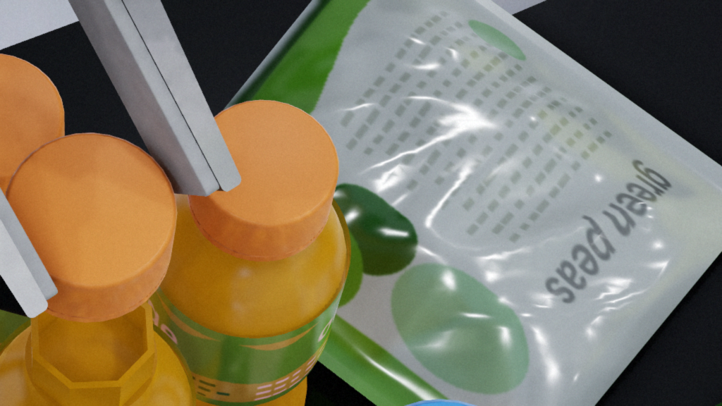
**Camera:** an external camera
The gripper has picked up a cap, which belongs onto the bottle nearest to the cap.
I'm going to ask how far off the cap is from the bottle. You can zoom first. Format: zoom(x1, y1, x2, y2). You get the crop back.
zoom(0, 26, 380, 406)
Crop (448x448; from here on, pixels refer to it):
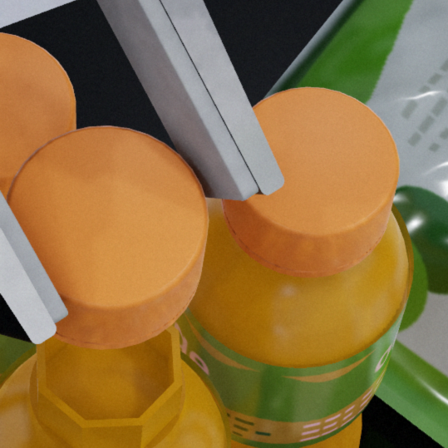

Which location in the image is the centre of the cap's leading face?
(102, 257)

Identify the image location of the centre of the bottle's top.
(109, 360)

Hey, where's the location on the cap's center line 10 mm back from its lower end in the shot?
(105, 233)

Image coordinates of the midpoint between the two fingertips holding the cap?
(139, 254)

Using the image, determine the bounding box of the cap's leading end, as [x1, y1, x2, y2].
[2, 168, 200, 349]

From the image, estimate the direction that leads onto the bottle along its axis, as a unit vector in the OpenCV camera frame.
[-0.14, 0.46, 0.88]

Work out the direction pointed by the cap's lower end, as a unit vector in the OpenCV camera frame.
[-0.16, 0.41, 0.90]

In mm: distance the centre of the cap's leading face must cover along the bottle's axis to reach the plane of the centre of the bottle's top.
36 mm

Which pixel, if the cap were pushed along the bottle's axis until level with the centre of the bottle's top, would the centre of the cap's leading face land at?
(98, 347)

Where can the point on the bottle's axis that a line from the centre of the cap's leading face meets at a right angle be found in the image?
(114, 271)

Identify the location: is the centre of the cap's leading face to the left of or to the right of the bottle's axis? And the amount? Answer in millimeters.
2 mm left

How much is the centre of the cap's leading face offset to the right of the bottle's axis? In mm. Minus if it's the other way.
-2

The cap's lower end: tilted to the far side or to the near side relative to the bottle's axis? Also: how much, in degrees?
3° to the far side

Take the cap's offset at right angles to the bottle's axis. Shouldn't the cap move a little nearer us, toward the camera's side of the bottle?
Yes

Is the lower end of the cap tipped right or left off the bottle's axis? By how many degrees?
1° left
